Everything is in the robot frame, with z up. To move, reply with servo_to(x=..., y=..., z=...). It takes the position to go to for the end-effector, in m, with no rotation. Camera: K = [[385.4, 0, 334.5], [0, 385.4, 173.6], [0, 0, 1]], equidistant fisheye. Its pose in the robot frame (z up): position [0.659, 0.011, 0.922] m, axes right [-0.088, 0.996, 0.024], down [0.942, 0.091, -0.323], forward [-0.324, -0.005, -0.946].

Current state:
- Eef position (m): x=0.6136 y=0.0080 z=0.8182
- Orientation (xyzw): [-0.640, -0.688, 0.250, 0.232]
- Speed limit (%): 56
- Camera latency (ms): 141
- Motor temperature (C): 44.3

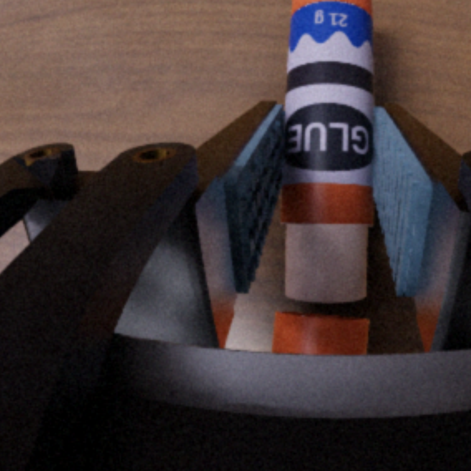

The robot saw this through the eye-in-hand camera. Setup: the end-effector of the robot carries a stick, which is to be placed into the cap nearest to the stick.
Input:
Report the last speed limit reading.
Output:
56%
